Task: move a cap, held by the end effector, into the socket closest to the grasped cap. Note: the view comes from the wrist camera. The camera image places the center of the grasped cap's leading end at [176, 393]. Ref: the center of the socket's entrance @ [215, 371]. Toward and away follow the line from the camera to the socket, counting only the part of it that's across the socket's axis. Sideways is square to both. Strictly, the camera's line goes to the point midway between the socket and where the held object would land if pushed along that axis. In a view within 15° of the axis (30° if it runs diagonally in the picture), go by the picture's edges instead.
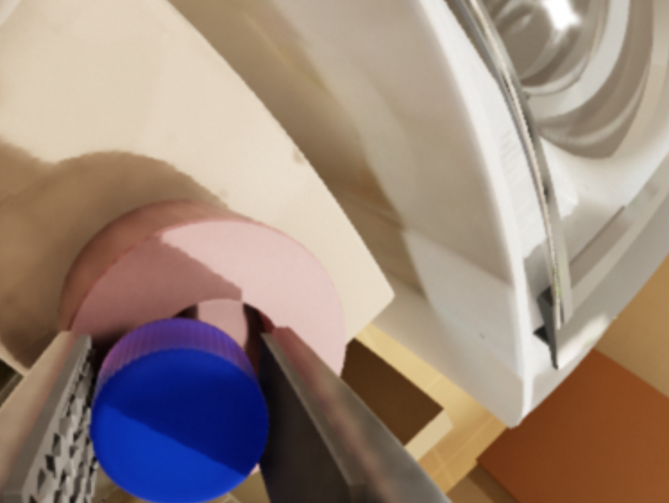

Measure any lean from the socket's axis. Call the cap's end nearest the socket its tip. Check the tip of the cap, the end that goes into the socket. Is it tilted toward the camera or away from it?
Away from it
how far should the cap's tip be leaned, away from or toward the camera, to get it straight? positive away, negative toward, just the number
-8.3°
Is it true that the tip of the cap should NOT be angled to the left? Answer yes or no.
no
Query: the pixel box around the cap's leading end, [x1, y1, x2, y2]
[97, 317, 255, 459]
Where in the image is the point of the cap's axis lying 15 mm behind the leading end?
[179, 432]
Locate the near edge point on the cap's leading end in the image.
[137, 326]
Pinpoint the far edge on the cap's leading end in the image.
[210, 452]
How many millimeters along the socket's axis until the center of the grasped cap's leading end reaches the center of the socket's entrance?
6.3 mm
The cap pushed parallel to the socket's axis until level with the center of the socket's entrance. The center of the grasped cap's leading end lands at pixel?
[169, 379]
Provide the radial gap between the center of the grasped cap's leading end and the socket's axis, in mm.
10.0 mm
